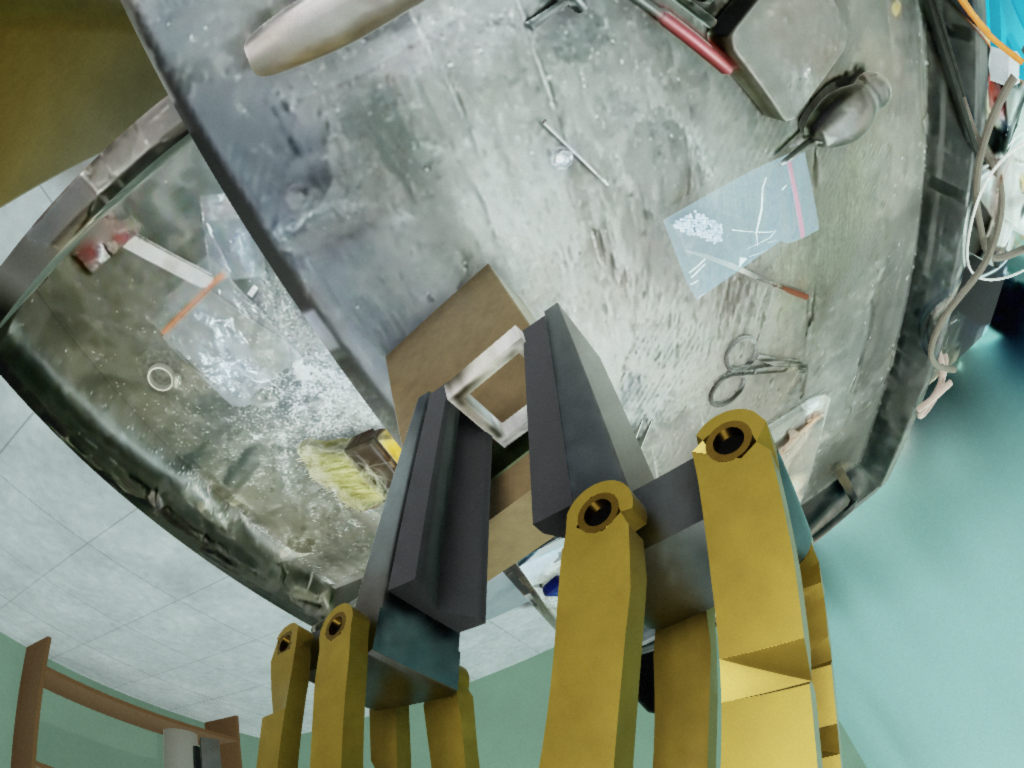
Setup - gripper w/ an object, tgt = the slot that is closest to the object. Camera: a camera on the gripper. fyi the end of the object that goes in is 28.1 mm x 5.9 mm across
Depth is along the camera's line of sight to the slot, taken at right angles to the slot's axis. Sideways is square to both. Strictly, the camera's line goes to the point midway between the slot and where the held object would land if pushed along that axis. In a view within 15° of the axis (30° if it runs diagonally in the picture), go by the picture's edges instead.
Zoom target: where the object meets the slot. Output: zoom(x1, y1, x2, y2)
zoom(400, 280, 670, 550)
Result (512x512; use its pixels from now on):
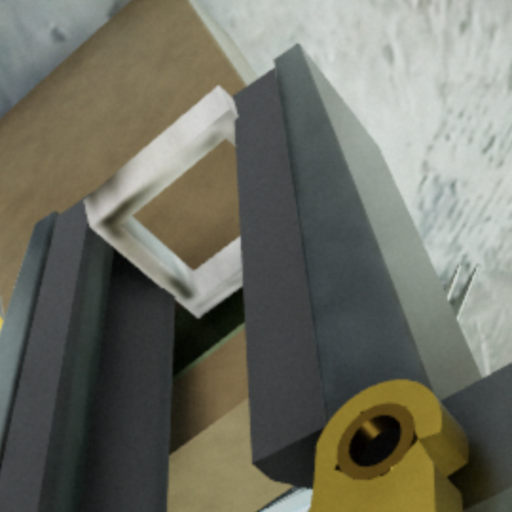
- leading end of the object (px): (261, 255)
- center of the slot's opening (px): (206, 322)
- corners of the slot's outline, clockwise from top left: (125, 359), (273, 240), (296, 281), (139, 402)
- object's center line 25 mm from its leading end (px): (160, 173)
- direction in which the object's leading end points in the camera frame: [0.60, 0.51, 0.62]
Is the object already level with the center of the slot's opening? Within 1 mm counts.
yes
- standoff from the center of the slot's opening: 0.5 mm
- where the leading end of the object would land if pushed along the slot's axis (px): (262, 257)
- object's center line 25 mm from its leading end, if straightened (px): (163, 171)
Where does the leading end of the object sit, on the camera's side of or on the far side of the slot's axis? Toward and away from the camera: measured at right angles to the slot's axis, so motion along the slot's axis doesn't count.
camera's side
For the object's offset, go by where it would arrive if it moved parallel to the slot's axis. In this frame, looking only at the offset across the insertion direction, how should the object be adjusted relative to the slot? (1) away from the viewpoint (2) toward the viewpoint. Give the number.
1
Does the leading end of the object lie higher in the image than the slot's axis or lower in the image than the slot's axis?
higher
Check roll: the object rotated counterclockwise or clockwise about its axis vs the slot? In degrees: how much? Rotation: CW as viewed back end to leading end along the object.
clockwise, 4.3 deg
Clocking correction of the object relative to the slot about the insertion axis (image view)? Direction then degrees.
CCW 4.3 deg
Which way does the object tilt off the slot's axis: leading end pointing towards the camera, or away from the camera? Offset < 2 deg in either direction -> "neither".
neither
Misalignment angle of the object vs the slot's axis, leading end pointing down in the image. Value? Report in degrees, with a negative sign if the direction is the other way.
-1.0
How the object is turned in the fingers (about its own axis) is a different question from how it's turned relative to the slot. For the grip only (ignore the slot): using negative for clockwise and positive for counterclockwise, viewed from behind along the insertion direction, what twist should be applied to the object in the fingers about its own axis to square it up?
-6.2°
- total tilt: 1.5 deg
